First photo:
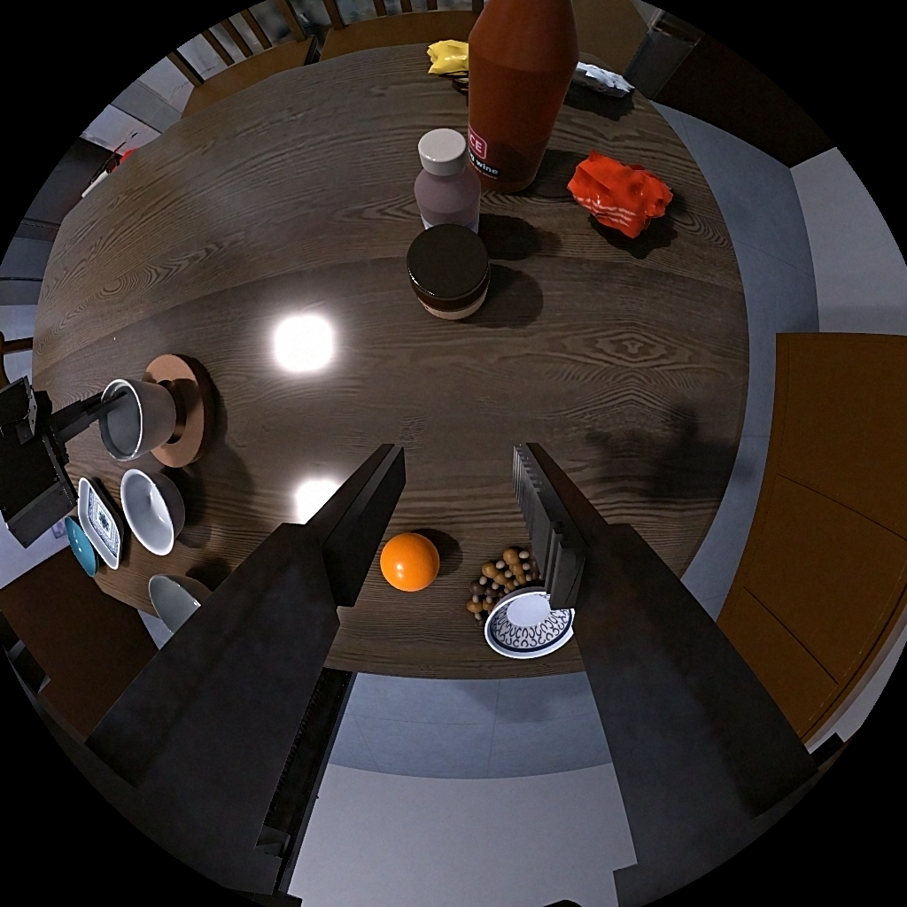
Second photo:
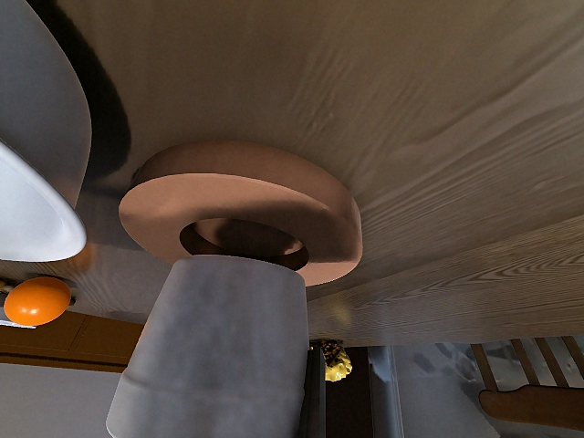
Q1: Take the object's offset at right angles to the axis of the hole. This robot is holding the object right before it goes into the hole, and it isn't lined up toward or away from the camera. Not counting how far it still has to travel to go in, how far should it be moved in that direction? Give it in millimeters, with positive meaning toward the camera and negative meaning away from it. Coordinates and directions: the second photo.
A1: -4.4 mm
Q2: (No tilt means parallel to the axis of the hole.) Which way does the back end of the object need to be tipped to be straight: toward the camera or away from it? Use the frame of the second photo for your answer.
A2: The back end needs to be tipped toward the camera.
